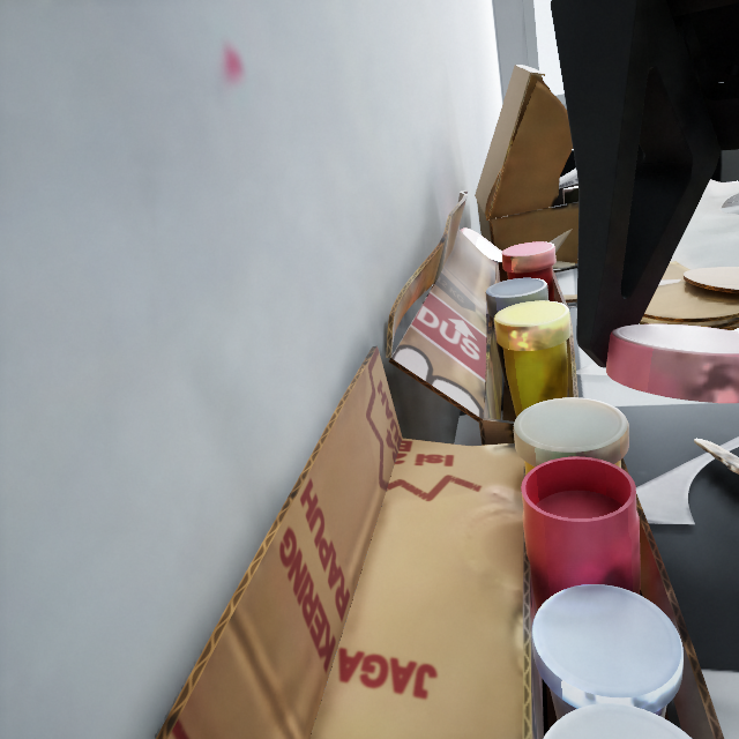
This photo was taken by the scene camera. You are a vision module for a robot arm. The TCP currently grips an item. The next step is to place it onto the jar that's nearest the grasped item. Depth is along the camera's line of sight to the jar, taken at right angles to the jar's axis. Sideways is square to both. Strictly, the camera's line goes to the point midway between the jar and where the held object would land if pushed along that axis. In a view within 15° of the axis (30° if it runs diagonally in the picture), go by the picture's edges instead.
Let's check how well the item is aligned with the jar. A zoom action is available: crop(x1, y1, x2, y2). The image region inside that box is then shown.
crop(419, 320, 739, 640)
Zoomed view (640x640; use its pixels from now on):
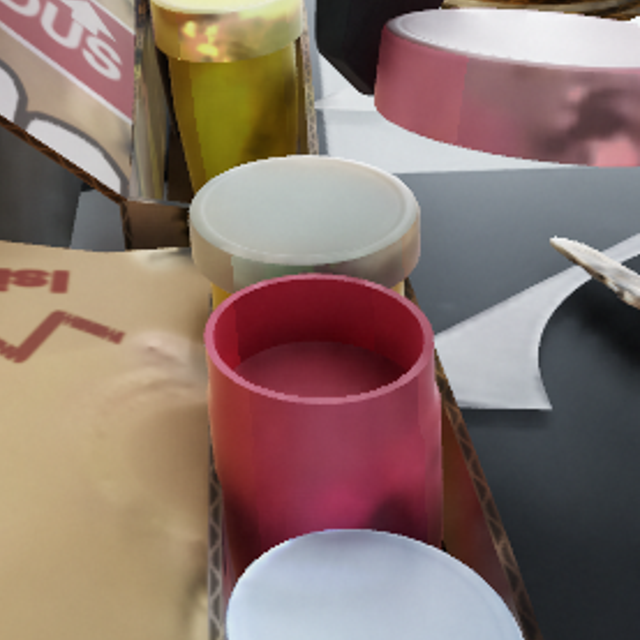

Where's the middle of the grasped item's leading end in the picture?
[532, 121]

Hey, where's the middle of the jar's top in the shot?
[315, 333]

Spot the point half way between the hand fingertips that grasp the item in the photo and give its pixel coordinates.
[506, 110]

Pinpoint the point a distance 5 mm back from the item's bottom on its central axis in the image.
[539, 73]

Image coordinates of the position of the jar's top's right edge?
[434, 339]

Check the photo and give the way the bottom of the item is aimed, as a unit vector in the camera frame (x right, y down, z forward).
[-0.01, 0.97, 0.26]

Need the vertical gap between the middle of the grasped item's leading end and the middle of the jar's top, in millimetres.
25.1

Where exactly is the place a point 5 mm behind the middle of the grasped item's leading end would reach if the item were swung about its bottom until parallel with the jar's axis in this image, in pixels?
[532, 76]

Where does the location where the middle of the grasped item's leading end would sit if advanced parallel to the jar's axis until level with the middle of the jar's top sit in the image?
[530, 325]

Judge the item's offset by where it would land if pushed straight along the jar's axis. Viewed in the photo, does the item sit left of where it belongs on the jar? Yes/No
No

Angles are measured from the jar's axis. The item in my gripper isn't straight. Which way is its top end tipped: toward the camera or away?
Away from the camera.

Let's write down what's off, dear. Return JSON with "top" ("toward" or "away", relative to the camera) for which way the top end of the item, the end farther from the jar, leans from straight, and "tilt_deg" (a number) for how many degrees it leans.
{"top": "away", "tilt_deg": 12}

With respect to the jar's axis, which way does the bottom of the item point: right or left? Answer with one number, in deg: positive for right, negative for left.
-8

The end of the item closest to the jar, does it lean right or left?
It leans left.
